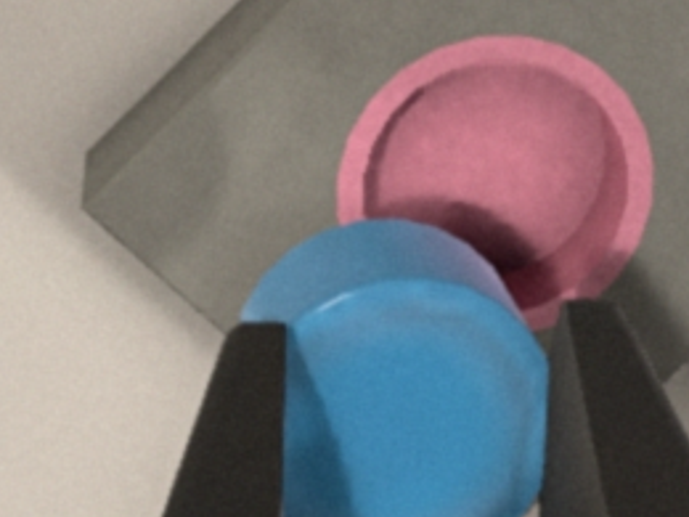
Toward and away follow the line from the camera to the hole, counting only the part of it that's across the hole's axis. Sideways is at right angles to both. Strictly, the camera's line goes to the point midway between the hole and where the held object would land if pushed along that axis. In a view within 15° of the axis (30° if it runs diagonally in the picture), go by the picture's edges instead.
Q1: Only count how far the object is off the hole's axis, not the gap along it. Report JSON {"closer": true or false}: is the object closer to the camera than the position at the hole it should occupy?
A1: {"closer": false}

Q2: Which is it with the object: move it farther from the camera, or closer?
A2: Move it closer to the camera, 1 mm.

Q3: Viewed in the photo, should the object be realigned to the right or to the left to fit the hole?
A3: Right
